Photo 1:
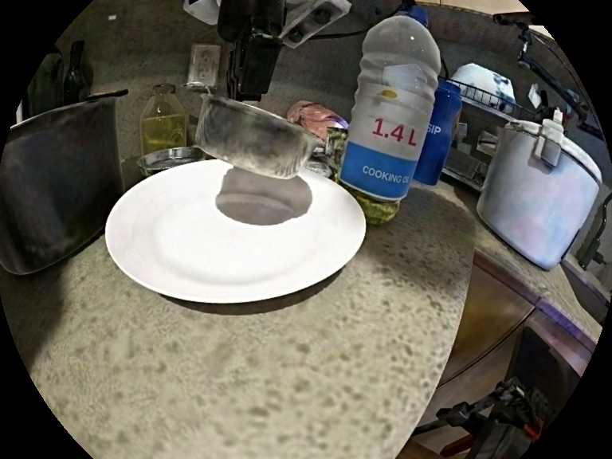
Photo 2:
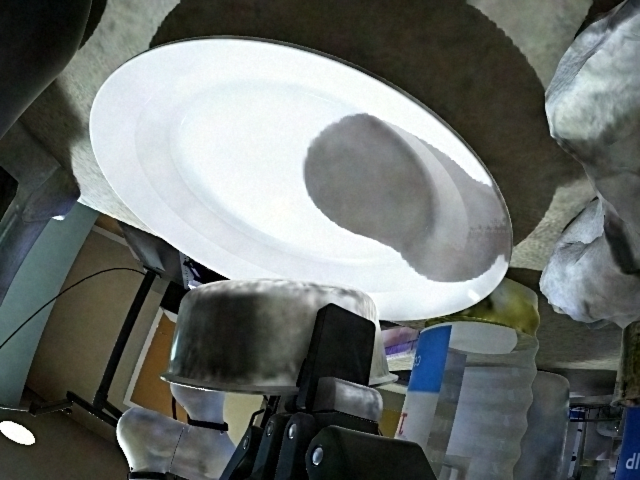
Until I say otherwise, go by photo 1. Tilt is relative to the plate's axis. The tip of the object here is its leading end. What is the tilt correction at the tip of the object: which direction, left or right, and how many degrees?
Right, 18°
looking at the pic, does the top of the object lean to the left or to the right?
right
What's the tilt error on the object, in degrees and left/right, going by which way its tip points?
18° left
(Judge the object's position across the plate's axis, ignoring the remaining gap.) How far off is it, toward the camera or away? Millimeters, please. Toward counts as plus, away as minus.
-7.1 mm
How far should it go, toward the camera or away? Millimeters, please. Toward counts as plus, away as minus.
+7.1 mm
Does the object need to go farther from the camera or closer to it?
Closer to the camera, by 7.1 mm.
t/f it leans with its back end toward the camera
false
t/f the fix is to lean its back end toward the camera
true
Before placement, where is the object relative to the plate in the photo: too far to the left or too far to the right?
It's too far to the right.
